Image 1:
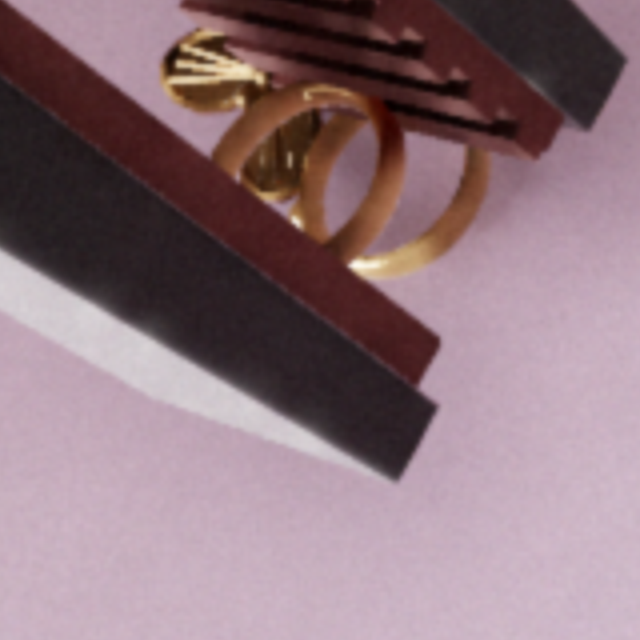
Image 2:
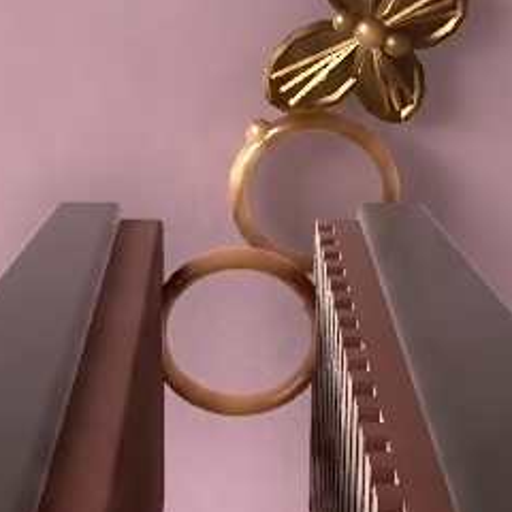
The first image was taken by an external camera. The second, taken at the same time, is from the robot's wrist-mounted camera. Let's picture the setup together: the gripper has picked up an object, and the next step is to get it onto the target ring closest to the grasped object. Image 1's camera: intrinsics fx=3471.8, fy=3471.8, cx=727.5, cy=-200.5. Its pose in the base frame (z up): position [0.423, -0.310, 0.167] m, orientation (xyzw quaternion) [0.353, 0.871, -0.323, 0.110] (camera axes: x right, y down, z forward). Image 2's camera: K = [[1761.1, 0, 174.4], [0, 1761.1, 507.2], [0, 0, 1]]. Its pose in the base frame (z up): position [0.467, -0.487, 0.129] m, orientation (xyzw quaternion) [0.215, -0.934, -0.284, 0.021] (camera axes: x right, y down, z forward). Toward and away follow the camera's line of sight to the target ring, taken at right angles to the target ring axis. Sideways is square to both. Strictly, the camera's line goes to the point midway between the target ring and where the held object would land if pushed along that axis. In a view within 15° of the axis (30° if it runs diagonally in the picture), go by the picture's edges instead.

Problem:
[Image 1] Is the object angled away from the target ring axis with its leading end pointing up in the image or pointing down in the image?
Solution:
down
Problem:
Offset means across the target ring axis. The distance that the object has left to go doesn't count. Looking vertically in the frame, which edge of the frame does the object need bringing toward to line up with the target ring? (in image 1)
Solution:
The top edge
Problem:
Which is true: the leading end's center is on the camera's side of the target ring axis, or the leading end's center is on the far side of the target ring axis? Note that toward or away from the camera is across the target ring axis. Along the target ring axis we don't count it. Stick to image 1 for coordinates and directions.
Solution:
camera's side
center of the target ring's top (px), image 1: (379, 174)
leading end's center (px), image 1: (313, 185)
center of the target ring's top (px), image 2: (309, 196)
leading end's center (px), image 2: (243, 324)
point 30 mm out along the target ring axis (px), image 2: (298, 394)
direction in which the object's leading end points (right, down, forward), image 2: [0.02, -0.52, 0.85]
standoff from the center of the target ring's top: 11 mm
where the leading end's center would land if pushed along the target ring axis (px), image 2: (250, 258)
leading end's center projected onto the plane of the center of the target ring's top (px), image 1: (410, 261)
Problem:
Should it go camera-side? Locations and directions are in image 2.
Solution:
Yes.
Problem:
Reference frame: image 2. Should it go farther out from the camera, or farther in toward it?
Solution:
Farther in toward the camera, 5 mm.
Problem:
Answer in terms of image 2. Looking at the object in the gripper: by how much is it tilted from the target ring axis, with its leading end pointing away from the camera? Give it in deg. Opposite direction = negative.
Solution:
1
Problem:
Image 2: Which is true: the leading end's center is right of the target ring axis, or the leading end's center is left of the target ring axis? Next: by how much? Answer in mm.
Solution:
left, 4 mm
